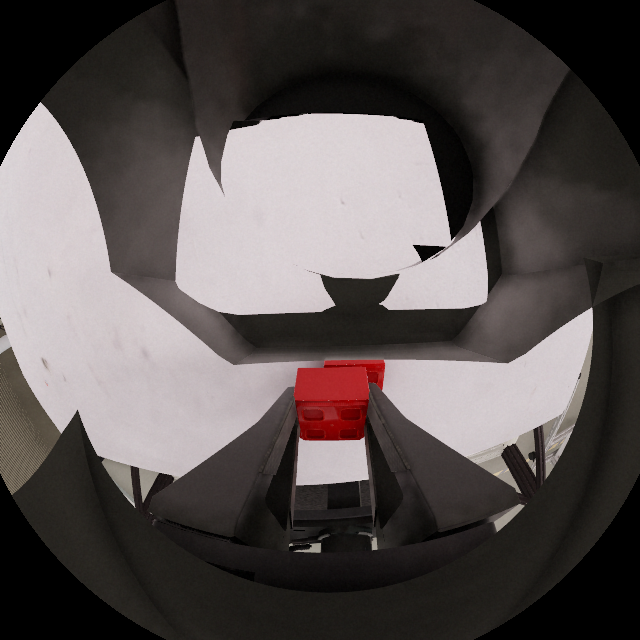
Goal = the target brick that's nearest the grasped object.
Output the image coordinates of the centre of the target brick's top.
(354, 391)
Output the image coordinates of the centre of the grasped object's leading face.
(331, 390)
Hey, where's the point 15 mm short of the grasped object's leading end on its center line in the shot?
(331, 414)
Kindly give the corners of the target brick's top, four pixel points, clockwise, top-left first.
(326, 369), (383, 367), (378, 409), (327, 411)
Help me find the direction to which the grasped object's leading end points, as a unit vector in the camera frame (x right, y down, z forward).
[0.03, -0.53, 0.84]
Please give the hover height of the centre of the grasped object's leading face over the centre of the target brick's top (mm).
5.3
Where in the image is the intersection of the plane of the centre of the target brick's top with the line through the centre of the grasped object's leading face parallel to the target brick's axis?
(331, 383)
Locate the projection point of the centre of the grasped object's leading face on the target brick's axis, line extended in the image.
(355, 397)
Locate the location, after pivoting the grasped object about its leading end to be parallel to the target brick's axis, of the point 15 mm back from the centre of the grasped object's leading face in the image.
(331, 410)
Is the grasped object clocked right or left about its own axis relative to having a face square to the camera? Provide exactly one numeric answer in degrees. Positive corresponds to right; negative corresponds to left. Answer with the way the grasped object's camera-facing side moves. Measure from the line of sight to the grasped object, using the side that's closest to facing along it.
0
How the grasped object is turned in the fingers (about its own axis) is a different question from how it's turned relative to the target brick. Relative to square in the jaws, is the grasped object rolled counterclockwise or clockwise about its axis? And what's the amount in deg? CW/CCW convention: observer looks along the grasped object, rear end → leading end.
0°
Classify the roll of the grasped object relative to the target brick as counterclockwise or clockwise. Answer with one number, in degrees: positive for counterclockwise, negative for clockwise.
0
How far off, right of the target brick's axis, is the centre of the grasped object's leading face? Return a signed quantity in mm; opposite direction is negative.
-11.3
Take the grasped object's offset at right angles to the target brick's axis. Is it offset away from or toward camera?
Toward
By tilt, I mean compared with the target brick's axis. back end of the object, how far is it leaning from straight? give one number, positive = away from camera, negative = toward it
+10°
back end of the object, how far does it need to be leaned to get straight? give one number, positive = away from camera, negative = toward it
-10°
